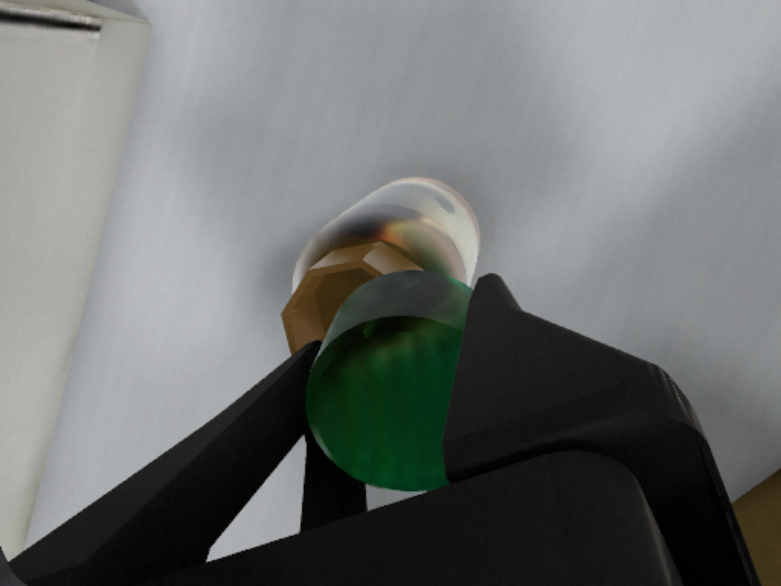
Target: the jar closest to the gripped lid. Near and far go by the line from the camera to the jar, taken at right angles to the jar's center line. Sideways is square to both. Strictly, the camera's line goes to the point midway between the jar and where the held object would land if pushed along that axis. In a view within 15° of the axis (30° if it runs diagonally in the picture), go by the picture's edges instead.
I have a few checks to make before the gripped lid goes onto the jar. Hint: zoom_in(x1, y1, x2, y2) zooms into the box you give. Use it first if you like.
zoom_in(260, 130, 680, 550)
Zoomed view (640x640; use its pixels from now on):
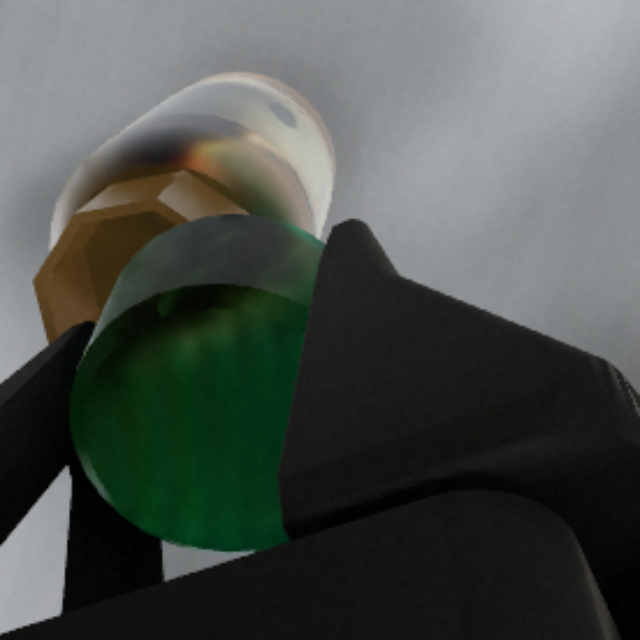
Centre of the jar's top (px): (138, 305)
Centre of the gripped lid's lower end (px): (239, 339)
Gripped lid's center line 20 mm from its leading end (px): (220, 421)
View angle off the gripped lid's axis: 25°
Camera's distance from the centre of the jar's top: 15.5 cm
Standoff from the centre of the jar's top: 5 mm
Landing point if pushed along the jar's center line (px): (244, 327)
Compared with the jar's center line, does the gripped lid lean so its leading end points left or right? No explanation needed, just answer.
Left
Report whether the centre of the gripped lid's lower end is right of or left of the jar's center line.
Right
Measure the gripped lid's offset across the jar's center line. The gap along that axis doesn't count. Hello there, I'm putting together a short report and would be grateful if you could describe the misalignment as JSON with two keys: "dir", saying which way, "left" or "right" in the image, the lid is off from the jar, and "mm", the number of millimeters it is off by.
{"dir": "right", "mm": 12}
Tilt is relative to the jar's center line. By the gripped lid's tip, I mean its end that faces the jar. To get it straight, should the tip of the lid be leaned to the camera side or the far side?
Lean it 4° to the far side.
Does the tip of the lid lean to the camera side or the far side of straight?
It leans to the camera side, by 4°.
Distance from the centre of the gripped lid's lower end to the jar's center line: 13 mm
